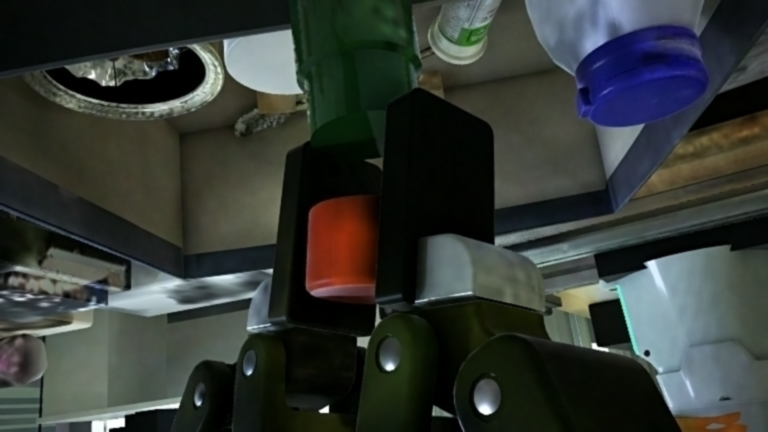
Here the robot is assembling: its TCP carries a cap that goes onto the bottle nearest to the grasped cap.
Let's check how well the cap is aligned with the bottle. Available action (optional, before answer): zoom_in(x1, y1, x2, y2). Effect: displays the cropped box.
zoom_in(250, 70, 510, 330)
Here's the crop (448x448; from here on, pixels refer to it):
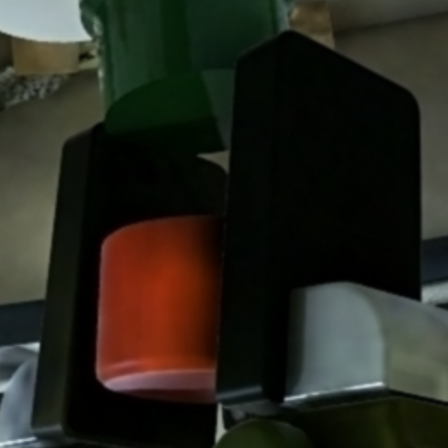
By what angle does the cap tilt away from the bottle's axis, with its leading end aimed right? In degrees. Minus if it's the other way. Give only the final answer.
+8
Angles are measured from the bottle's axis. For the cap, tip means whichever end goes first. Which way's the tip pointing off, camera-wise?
Toward the camera.
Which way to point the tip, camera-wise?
Away from the camera.
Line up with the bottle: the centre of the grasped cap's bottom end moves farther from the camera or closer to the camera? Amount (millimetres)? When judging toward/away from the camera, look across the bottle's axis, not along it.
0.4 mm farther
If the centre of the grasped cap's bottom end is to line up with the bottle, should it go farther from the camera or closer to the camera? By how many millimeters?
0.4 mm farther
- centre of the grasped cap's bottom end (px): (220, 250)
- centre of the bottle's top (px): (202, 116)
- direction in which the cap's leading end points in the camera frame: [0.02, -0.96, 0.27]
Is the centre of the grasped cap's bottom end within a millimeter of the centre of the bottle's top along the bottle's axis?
no
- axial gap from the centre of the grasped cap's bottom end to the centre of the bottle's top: 16.3 mm
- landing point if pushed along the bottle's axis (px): (203, 114)
